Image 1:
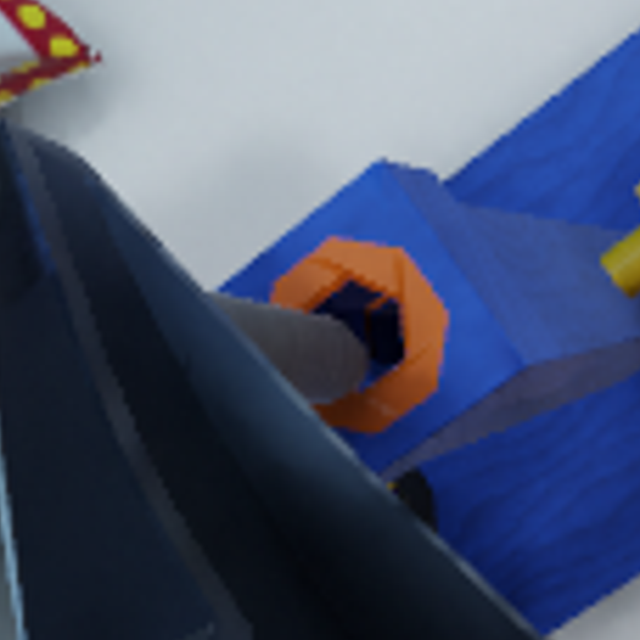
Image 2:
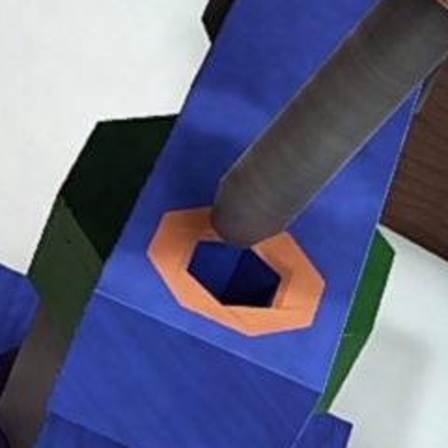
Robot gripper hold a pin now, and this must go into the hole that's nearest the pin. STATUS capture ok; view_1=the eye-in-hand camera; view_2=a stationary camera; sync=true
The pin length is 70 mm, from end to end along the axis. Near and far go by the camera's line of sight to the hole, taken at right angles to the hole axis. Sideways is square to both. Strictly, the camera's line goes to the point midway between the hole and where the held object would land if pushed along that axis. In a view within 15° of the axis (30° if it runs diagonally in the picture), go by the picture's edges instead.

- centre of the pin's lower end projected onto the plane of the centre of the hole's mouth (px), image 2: (219, 251)
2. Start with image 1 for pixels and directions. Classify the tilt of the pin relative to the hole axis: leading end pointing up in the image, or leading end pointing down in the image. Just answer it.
down
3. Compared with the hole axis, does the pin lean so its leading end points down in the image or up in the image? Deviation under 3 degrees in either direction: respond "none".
down
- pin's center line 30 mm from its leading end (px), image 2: (379, 64)
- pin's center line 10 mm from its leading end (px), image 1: (295, 356)
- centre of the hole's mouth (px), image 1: (353, 335)
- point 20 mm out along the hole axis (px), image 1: (290, 342)
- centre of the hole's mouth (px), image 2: (236, 268)
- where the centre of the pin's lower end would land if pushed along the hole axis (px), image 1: (356, 363)
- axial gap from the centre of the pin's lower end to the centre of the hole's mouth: 3.8 mm
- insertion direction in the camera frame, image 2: [-0.24, 0.73, 0.64]
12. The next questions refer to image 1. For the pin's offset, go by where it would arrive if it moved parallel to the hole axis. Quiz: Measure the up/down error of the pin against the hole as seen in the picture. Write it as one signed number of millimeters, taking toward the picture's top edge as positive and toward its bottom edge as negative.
-3.2 mm
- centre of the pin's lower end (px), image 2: (229, 230)
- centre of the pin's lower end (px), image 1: (345, 364)
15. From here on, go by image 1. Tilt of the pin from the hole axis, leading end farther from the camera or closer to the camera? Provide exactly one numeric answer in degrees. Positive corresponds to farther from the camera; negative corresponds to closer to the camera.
-12.4
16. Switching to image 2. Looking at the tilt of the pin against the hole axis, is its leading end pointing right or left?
left
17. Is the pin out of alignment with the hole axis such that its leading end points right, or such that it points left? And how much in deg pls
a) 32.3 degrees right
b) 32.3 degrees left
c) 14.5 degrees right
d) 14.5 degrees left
d
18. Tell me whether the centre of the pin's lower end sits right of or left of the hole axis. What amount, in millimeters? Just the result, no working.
left, 2.8 mm
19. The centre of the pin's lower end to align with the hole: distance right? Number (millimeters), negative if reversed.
2.8
